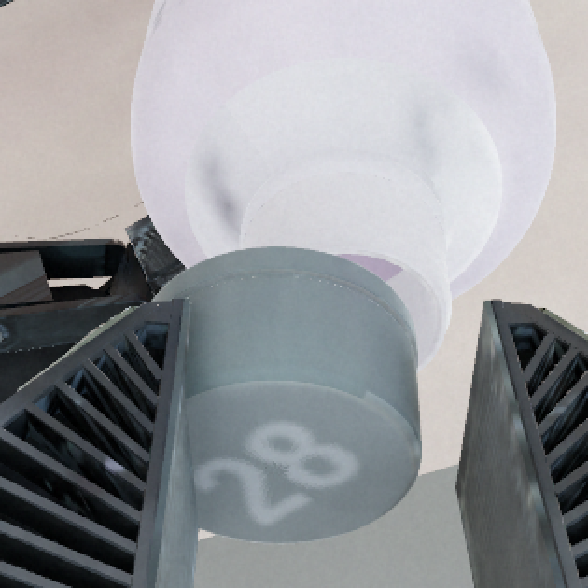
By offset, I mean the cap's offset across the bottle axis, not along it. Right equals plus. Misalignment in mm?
-8 mm

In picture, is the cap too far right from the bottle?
No

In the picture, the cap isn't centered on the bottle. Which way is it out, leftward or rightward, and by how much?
Leftward, 8 mm

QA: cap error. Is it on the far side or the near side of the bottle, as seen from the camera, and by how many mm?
Near side, 4 mm

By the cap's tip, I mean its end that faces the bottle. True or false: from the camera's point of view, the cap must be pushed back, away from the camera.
True

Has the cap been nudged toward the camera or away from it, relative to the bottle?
Toward it

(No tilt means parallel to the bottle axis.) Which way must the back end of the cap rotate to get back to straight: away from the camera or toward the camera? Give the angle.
Toward the camera, 5°

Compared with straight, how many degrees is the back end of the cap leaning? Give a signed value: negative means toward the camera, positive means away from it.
+5°
